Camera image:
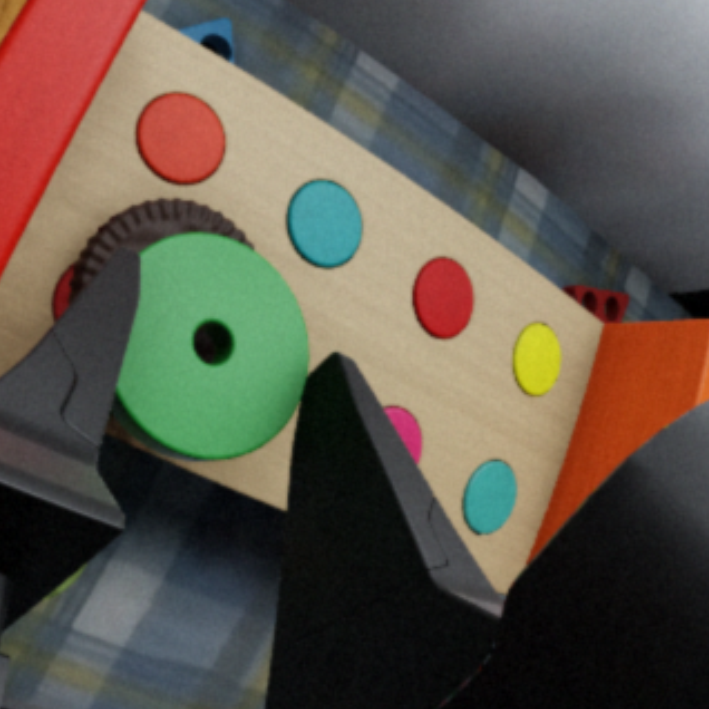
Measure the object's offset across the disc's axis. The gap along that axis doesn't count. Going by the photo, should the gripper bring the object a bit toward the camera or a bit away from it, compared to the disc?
A bit away from the camera, 3 mm.
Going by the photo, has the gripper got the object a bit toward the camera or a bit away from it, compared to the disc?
A bit toward the camera, 3 mm.
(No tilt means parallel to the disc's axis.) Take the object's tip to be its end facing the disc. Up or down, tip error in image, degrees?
Down 11°
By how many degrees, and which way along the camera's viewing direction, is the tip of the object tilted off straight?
5° toward the camera
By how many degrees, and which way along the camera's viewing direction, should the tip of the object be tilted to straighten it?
5° away from the camera
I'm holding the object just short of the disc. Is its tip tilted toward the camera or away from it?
Toward the camera.
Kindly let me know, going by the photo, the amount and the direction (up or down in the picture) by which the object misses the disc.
Down, 10 mm
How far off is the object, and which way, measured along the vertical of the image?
10 mm toward the bottom
